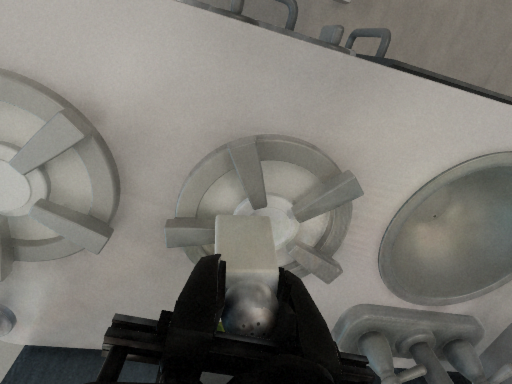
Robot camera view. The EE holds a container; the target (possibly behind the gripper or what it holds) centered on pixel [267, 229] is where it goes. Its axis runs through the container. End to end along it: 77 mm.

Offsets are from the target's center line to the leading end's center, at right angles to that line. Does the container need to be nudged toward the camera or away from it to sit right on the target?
Away from it

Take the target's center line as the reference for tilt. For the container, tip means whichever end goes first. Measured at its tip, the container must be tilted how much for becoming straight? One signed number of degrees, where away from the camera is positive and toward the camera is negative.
-9°

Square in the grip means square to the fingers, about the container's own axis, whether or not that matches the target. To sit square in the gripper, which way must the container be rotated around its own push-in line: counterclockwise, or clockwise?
It must be rotated clockwise, by 12 degrees.

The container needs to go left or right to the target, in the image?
Right
